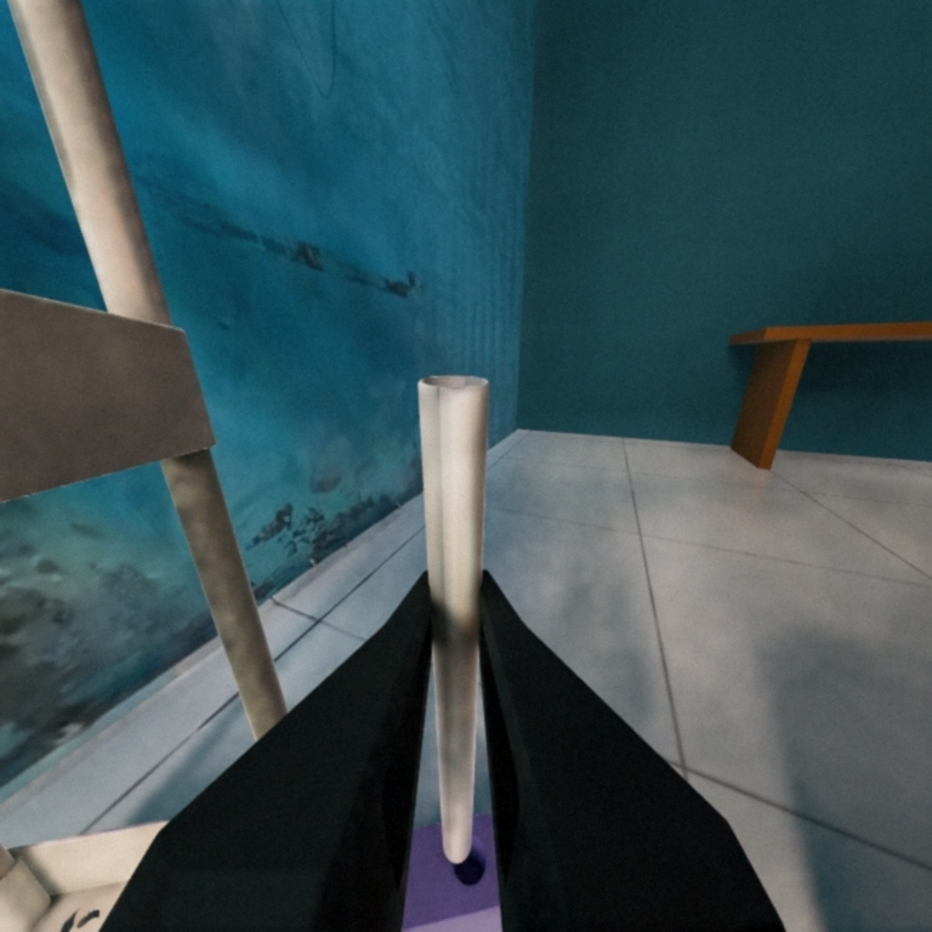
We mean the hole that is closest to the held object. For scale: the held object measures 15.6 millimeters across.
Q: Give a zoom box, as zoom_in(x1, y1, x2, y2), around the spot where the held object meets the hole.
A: zoom_in(370, 722, 580, 932)
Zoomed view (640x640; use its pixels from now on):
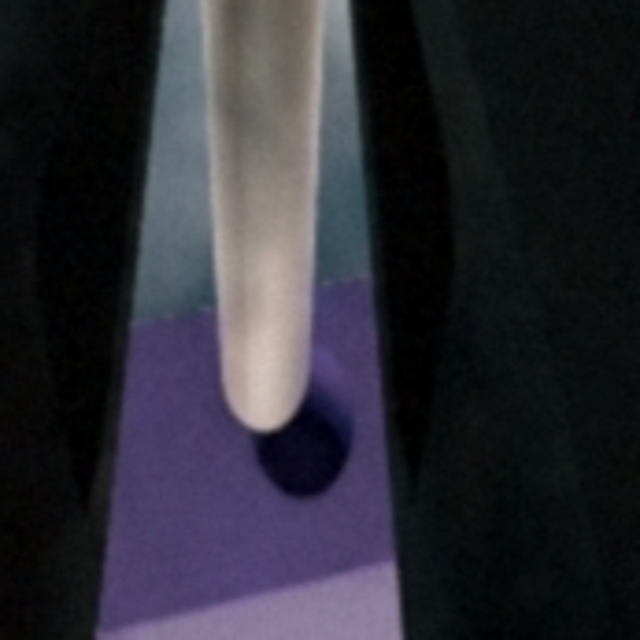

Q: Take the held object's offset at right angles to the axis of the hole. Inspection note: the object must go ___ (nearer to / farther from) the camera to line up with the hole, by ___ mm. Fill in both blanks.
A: Farther from, 3 mm

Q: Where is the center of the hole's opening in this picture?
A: [302, 415]

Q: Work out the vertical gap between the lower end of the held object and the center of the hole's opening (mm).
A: 25 mm

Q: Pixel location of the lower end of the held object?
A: [265, 363]

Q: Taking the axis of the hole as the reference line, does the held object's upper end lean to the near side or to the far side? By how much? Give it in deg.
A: near side, 6°

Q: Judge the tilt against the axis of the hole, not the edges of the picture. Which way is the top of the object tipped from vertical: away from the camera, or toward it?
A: toward

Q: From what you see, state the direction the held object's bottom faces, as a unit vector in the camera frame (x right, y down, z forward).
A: [-0.01, 0.91, 0.42]

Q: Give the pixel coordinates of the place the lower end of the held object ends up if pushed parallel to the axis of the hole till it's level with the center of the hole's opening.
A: [266, 439]

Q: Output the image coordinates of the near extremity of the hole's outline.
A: [304, 498]

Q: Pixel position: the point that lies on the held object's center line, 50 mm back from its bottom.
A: [264, 233]

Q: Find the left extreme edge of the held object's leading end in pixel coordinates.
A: [221, 364]

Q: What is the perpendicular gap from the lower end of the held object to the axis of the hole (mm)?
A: 7 mm

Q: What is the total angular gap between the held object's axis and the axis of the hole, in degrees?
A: 7°
